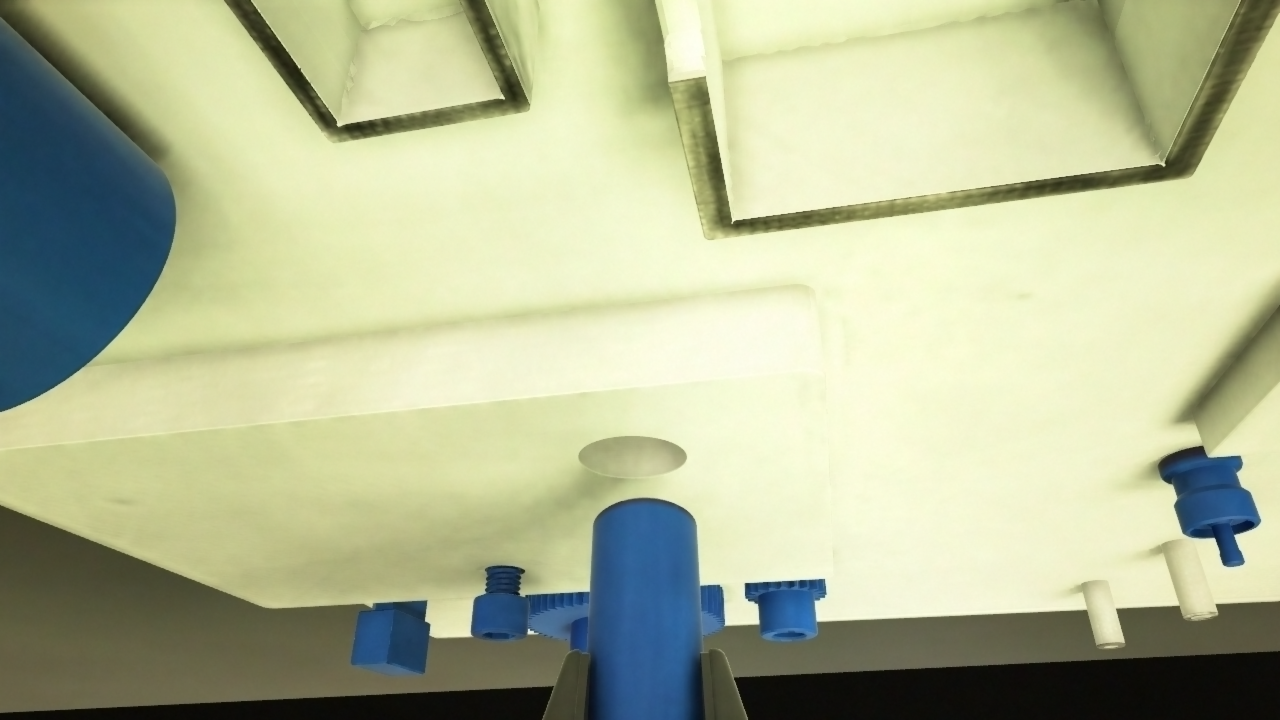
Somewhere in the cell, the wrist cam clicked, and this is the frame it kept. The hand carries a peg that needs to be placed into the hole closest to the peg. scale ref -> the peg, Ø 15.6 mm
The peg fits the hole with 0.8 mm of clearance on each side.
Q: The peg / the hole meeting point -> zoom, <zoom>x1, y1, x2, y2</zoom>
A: <zoom>440, 200, 960, 720</zoom>
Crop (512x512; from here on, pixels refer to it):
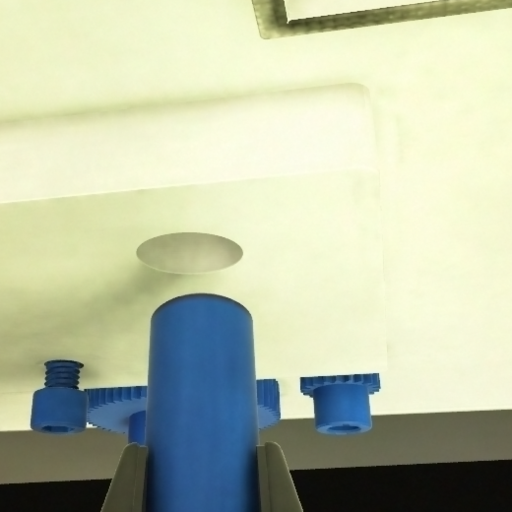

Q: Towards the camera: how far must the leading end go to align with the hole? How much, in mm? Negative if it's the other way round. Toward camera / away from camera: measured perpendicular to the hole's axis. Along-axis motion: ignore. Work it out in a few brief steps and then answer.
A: Leading end at (201, 321), hole at (189, 255)
Gap along the axis ≈ 12.1 mm
Pushed straight in, it lands at (201, 247)
Its miss has a component of 7.2 px towards the camera
Scale that way ≈ 2.42 px/mm
Offset = 7.2 / 2.42 = 3.0 mm
Answer: -3.0

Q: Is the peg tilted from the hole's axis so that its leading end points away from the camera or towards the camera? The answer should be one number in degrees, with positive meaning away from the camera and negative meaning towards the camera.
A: 16

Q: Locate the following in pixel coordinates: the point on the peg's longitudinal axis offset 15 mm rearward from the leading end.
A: (201, 411)

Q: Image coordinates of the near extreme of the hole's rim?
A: (189, 233)

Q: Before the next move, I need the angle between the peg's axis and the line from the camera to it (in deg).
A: 56

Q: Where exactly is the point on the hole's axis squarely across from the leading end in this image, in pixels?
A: (189, 327)

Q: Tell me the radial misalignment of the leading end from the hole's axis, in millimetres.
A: 3.6
